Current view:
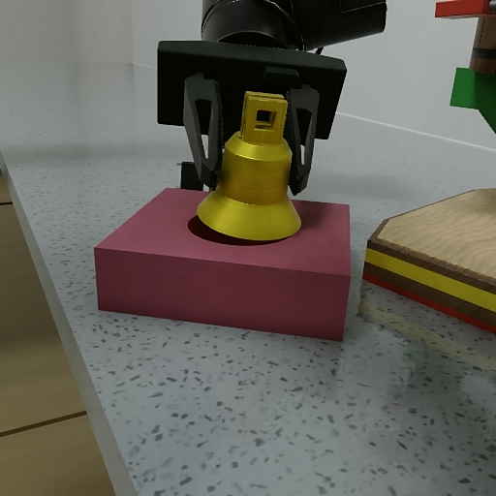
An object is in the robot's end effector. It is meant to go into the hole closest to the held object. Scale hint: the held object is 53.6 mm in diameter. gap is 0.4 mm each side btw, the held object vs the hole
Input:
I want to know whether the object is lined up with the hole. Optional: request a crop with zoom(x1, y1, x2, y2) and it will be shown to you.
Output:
zoom(100, 70, 320, 290)
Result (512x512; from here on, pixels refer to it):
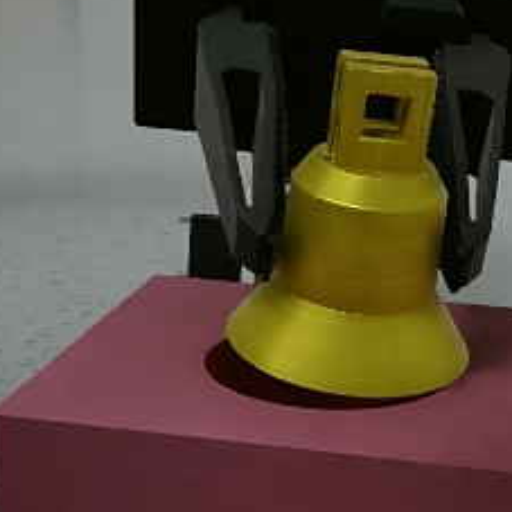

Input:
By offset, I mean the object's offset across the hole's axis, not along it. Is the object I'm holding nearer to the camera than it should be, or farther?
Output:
It's farther than it should be.

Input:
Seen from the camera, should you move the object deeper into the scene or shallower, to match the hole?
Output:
Shallower

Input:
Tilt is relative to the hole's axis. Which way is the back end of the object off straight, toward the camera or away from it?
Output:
Toward the camera, by 7°.

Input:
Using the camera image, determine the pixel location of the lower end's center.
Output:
(348,339)

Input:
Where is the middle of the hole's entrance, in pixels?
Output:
(329,363)

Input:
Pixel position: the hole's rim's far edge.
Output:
(331,324)

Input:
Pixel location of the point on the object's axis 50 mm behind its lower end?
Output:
(379,115)

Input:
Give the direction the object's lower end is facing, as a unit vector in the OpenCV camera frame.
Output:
[-0.13, 0.87, 0.48]

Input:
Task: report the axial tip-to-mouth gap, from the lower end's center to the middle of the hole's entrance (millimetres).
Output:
4.5 mm

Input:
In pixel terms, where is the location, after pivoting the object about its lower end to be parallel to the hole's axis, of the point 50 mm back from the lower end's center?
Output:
(359,107)

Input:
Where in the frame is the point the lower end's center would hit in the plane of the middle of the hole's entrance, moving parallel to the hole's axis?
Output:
(347,358)
